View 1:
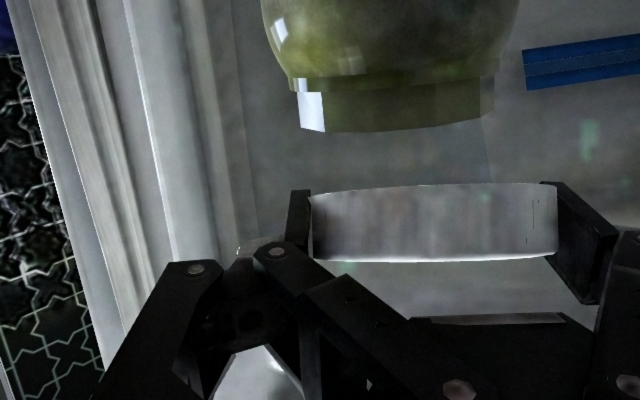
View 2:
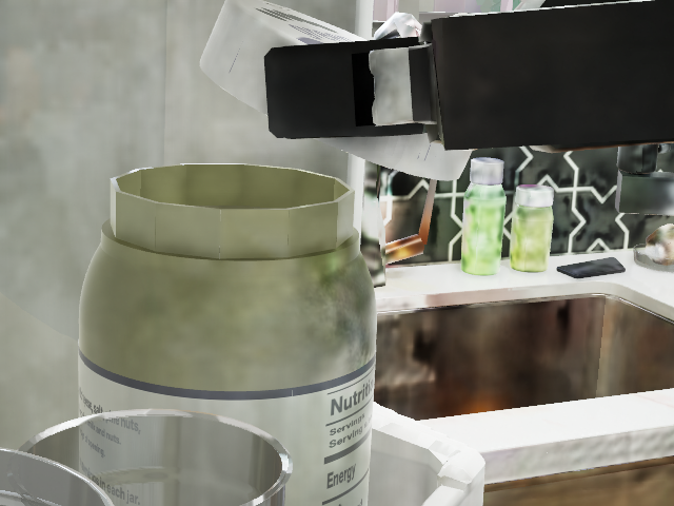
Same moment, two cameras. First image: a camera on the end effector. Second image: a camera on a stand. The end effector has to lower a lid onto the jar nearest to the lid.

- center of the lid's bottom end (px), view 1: [425, 194]
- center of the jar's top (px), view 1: [393, 115]
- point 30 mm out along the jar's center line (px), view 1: [397, 194]
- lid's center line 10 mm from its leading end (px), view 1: [426, 225]
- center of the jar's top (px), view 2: [232, 183]
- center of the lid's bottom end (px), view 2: [331, 117]
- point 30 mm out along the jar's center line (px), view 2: [234, 76]
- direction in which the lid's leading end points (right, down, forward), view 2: [-0.40, 0.88, 0.26]
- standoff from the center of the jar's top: 21.2 mm
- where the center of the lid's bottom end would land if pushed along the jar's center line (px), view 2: [328, 196]
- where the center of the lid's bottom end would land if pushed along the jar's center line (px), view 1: [422, 127]
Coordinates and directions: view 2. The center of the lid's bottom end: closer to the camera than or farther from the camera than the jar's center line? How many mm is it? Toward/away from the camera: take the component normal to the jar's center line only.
14.4 mm closer
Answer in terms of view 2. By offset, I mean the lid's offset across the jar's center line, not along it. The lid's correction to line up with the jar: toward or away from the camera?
Away
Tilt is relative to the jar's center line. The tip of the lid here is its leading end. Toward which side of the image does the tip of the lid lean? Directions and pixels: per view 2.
Left
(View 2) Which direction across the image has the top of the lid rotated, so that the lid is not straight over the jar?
Right
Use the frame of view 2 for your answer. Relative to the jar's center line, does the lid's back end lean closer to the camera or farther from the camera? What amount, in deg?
4° closer
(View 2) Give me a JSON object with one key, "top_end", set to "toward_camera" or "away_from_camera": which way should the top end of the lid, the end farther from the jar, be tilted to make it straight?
{"top_end": "away_from_camera"}
